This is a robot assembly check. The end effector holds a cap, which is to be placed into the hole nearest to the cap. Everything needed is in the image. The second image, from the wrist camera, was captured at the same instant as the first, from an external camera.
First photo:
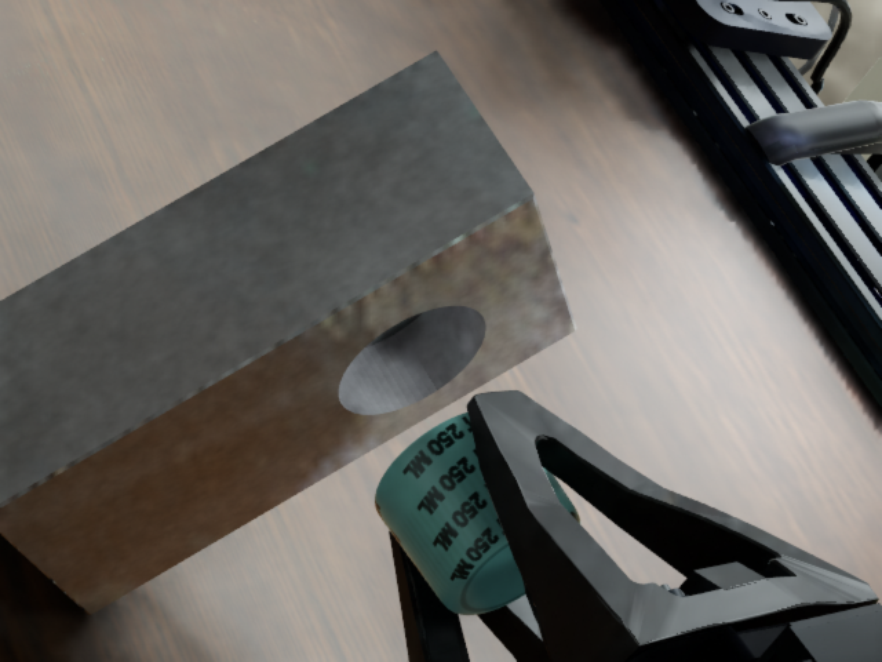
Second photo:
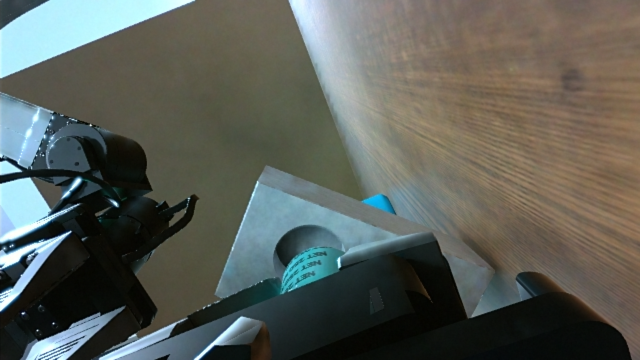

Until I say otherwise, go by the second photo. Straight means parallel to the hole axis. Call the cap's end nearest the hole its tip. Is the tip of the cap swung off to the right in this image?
Yes.
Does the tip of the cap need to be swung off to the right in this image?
No.
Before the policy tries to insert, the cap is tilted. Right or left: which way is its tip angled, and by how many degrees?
Right, 4 degrees
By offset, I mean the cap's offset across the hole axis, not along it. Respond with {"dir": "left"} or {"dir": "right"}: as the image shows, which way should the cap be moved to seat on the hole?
{"dir": "left"}
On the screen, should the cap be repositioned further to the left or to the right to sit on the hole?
It should be repositioned further to the left.
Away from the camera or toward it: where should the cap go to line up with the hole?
Toward it
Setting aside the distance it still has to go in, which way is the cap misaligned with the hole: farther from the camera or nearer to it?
Farther
